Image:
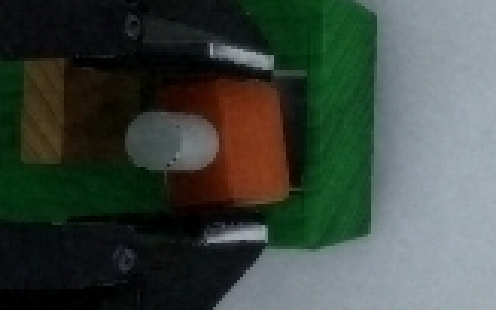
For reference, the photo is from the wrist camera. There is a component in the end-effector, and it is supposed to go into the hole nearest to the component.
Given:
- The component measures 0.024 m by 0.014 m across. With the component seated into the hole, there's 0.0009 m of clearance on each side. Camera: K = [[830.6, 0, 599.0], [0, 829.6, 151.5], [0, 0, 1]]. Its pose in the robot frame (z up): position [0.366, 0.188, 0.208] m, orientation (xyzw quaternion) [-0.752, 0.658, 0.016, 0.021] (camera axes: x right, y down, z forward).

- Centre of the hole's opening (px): [266, 129]
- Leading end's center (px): [255, 145]
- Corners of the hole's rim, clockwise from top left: [230, 66], [306, 68], [302, 193], [226, 190]
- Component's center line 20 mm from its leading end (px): [204, 143]
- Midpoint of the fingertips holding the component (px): [206, 144]
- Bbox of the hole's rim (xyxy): [226, 66, 306, 193]
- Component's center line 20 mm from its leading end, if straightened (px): [205, 143]
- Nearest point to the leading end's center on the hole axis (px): [257, 129]
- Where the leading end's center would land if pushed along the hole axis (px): [264, 146]
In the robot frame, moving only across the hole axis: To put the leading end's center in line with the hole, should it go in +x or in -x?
+x
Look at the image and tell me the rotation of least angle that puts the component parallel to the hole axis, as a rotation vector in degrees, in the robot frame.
[0, 0, 0]
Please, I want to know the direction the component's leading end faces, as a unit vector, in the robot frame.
[0.00, -0.01, -1.00]
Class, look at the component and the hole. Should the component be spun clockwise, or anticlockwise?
clockwise
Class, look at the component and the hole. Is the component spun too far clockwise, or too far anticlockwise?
anticlockwise
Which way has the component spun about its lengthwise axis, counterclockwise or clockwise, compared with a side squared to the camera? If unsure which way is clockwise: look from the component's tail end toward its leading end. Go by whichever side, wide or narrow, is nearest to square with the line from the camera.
Counterclockwise
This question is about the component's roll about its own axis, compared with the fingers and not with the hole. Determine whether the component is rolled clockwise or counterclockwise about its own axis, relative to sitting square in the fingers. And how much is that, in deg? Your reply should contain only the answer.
10° counterclockwise
